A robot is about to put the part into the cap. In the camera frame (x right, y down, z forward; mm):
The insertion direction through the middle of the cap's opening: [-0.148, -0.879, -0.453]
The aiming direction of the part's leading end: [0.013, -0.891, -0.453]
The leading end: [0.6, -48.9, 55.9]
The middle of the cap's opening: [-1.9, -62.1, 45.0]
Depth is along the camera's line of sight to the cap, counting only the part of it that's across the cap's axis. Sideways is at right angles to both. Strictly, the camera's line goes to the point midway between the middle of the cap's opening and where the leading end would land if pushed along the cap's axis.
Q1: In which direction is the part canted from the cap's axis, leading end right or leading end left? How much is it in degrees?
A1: 9° right
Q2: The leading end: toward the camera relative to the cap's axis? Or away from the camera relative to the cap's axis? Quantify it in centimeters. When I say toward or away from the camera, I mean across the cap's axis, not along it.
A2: 0.37 cm away
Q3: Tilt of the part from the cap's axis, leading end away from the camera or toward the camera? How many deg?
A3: 1° away
